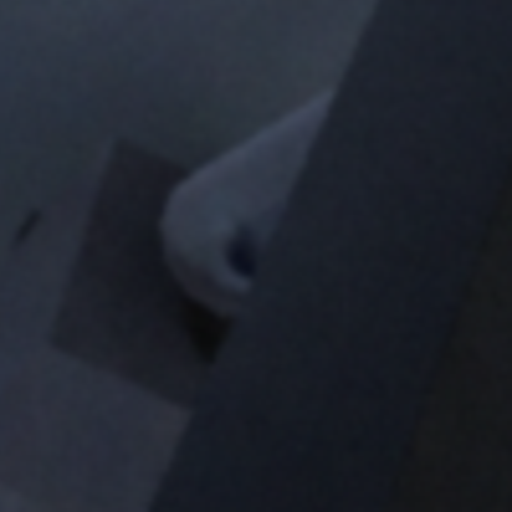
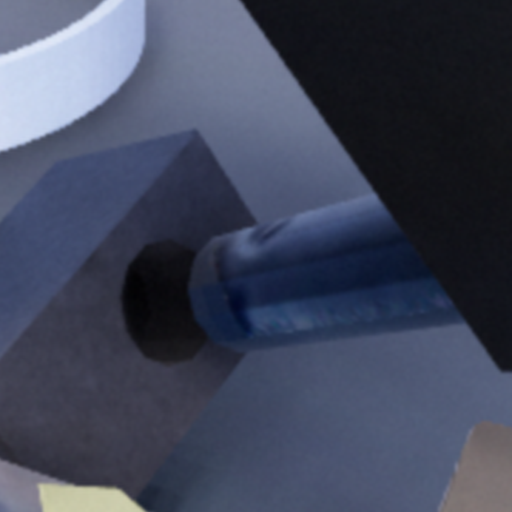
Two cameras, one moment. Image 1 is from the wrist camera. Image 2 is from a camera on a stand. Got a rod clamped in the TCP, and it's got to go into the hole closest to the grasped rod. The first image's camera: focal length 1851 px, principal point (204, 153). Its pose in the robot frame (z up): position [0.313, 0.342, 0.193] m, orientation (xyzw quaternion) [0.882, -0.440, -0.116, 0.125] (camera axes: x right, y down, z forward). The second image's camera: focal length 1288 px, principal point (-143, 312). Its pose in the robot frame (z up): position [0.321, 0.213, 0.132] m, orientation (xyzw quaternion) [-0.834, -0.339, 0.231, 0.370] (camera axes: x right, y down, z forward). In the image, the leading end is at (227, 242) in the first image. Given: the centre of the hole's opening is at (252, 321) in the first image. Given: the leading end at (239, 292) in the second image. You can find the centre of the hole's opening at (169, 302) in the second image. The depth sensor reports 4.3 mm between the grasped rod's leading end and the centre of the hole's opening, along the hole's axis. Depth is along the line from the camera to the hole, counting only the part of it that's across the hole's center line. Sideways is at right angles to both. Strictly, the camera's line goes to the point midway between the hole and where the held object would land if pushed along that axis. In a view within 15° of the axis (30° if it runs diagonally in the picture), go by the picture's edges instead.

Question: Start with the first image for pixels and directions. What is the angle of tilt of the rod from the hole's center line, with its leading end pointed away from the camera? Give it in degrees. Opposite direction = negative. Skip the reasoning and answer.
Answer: 6
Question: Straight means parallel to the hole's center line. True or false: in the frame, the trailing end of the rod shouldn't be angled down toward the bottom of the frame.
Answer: True
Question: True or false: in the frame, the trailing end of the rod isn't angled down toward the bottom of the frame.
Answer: False
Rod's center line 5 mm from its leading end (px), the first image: (255, 227)
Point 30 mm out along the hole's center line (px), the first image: (428, 168)
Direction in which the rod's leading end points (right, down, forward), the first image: [-0.50, 0.31, 0.81]
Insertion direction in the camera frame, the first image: [-0.46, 0.48, 0.75]
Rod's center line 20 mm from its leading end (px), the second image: (360, 267)
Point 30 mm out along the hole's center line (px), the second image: (390, 285)
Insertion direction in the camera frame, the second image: [-0.51, 0.05, 0.86]
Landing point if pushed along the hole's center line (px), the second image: (212, 294)
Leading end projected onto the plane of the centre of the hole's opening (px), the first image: (206, 262)
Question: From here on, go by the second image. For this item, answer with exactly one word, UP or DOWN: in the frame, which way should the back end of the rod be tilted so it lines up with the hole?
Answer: DOWN
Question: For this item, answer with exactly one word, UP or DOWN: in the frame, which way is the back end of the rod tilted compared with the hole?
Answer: UP
